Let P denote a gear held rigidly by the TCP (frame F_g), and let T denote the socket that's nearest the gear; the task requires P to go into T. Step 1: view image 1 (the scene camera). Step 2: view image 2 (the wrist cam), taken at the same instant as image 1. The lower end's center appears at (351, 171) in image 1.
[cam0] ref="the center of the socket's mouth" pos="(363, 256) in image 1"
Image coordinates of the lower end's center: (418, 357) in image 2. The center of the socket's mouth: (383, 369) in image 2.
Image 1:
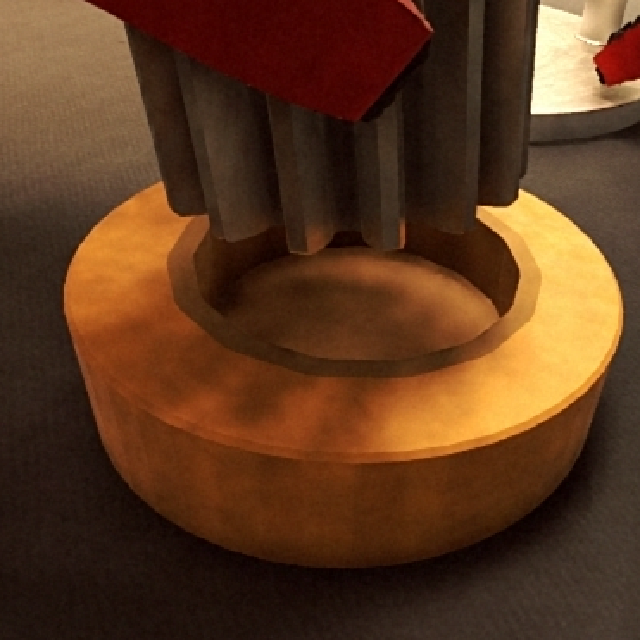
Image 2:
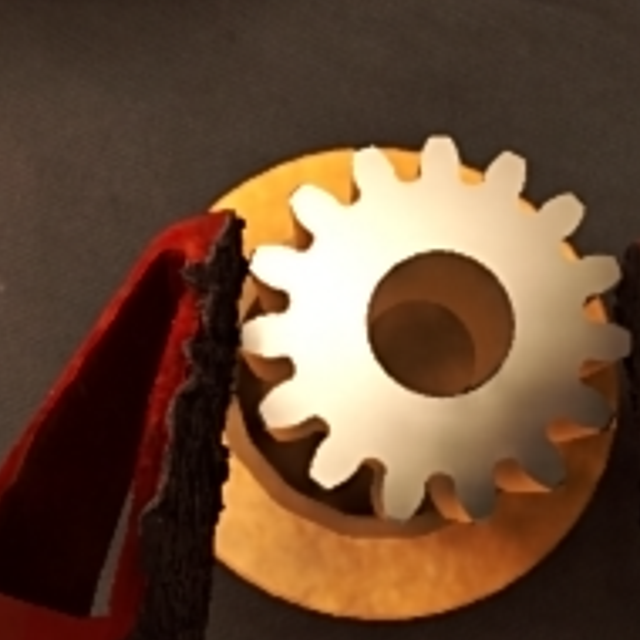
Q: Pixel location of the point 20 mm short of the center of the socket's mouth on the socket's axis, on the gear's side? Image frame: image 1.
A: (368, 115)
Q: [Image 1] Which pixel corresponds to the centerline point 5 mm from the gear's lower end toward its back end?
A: (348, 130)
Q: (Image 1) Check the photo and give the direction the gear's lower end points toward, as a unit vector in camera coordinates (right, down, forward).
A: [-0.03, 0.82, 0.57]
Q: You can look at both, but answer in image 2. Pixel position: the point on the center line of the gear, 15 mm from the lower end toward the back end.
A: (430, 338)
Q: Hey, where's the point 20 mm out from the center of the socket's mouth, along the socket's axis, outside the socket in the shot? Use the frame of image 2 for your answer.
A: (400, 332)
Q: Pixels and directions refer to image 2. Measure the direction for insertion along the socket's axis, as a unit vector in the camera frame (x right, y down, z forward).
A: [-0.10, 0.41, 0.91]
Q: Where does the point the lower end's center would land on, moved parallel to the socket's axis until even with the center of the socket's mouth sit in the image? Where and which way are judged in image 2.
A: (404, 380)
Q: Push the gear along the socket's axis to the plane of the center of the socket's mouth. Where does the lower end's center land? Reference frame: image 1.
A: (348, 267)
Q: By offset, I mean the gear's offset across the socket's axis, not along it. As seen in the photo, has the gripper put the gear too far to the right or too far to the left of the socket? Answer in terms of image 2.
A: It has put it too far to the right.
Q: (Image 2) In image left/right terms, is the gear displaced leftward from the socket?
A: No
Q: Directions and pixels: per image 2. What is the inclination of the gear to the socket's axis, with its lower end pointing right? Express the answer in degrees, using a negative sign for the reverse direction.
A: 3
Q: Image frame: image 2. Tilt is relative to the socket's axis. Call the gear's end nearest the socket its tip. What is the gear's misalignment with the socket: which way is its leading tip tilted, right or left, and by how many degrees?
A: Right, 3 degrees
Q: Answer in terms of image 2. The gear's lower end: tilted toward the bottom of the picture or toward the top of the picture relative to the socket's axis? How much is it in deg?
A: 6° up
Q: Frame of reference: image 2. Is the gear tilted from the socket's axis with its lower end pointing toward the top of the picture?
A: yes
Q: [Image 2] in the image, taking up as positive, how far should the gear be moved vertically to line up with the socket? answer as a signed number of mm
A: +1.6 mm
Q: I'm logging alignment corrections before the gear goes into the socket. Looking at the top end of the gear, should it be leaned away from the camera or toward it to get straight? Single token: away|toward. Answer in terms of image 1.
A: toward
